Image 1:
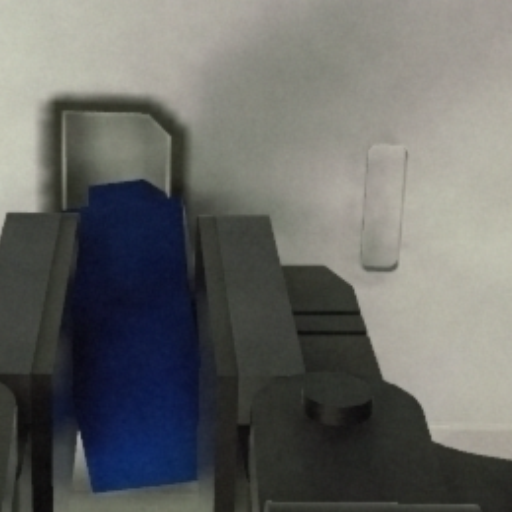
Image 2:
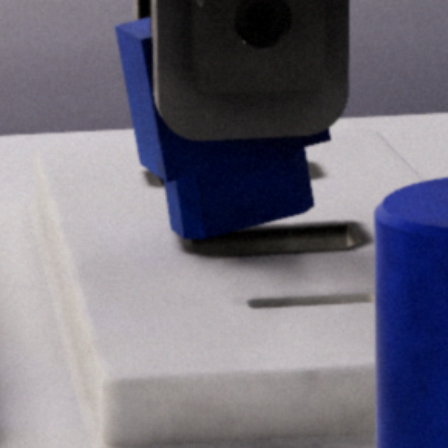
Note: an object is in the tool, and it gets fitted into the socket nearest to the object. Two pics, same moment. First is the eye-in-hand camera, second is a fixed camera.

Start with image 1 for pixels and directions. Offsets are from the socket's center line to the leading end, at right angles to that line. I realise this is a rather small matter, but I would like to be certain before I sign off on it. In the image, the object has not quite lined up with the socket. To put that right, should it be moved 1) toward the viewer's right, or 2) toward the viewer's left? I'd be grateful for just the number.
2
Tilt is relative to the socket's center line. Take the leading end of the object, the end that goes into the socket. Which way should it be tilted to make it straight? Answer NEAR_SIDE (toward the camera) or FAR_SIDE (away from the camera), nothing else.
FAR_SIDE
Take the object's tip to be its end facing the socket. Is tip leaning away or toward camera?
toward
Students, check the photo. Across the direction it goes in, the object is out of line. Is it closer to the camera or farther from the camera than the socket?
Farther
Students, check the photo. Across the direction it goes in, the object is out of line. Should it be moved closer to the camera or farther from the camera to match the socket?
Closer
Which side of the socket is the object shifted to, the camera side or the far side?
The far side, 4 mm.
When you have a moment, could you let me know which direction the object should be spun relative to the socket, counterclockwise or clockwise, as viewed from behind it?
Clockwise
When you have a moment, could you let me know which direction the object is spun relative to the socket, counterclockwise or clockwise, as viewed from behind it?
Counterclockwise
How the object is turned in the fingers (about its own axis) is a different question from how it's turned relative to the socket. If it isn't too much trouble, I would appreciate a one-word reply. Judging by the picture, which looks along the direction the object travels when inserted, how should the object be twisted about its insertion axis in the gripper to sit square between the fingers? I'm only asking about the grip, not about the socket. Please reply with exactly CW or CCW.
CW
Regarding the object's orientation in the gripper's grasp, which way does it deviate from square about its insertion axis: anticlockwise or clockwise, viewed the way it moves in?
Anticlockwise
